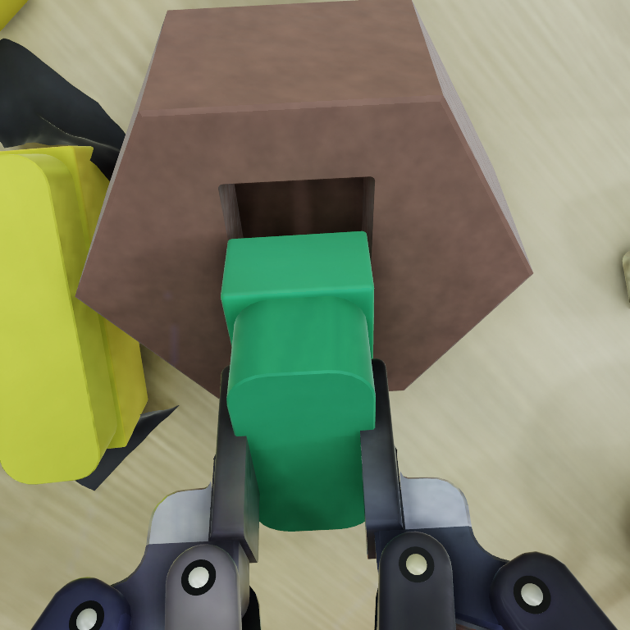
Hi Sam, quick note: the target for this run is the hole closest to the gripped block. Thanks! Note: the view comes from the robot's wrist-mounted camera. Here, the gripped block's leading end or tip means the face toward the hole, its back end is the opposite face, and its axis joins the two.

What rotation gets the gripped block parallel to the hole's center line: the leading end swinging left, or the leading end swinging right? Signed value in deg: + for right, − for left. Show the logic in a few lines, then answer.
Leading end at x=306, y=333
30 mm back along its center line: x=307, y=430
If it were straight, that would be at x=309, y=436
The difference has a component of 1.5 px left
At about 4.46 px/mm, that's 1.5 / 4.46 = 0.3 mm
Its back end leans asin(0.3 / 30) = 1° that way, so its leading end points right
Answer: -1
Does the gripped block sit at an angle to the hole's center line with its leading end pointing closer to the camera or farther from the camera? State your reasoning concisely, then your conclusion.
If it were straight, the gripped block would be seen about 51° from end-on
It's seen about 46° from end-on
Its back end leans 51 - 46 = 5° closer to the camera, so its leading end points farther from the camera
Answer: farther
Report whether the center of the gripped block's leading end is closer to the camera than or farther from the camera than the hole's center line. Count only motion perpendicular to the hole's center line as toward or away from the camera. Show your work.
Leading end at x=306, y=333, hole at x=303, y=286
Gap along the axis ≈ 5.8 mm
Pushed straight in, it lands at x=305, y=316
Its miss has a component of 29.6 px farther from the camera
Scale that way ≈ 2.61 px/mm
Offset = 29.6 / 2.61 = 11.3 mm
Answer: farther
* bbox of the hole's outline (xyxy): [217, 176, 375, 366]
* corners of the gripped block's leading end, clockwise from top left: x=226, y=239, x=366, y=230, x=366, y=405, x=260, y=410
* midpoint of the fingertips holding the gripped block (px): x=307, y=385
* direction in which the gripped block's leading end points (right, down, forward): [-0.02, -0.70, 0.72]
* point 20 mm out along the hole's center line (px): x=306, y=350
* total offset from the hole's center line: 11.3 mm
